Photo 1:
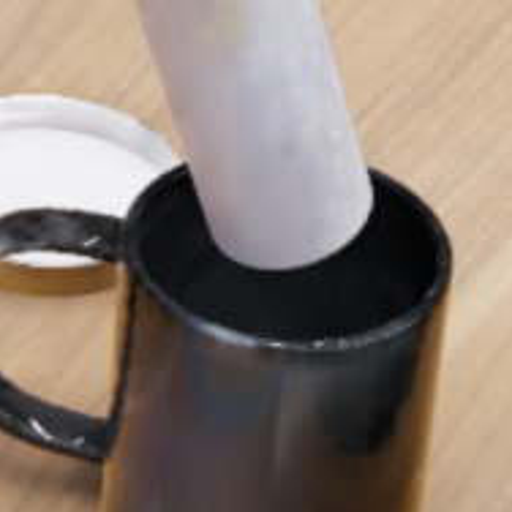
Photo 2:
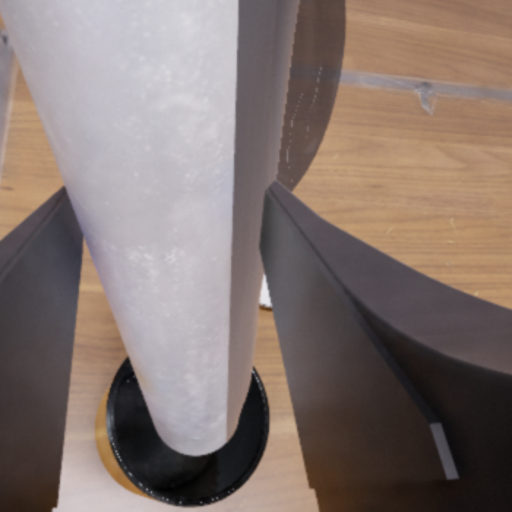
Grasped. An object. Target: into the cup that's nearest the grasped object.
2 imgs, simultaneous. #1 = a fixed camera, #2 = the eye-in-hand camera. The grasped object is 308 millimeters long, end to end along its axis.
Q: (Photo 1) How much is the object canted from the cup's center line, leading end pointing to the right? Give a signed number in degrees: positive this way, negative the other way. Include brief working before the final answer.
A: Leading end at (291, 211)
50 mm back along its center line: (250, 78)
If it were straight, that would be at (306, 60)
The difference has a component of 53.7 px to the left
At about 3.78 px/mm, that's 53.7 / 3.78 = 14.2 mm
Its tail end leans asin(14.2 / 50) = 16° that way, so its leading end points to the right
Final answer: 16
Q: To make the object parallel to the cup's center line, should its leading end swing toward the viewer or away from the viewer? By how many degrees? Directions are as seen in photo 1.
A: toward, 9°
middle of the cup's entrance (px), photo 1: (287, 243)
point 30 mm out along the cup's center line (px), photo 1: (296, 154)
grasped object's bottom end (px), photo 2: (195, 409)
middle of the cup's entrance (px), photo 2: (191, 411)
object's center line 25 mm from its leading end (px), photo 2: (194, 394)
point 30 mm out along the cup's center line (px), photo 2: (204, 405)
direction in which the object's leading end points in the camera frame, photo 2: [0.04, 0.59, 0.80]
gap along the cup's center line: 10.8 mm
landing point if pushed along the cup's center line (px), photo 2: (191, 411)
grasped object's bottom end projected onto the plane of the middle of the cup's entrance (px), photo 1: (288, 243)
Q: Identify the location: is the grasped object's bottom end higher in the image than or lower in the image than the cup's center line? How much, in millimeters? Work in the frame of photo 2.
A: lower, 0.1 mm
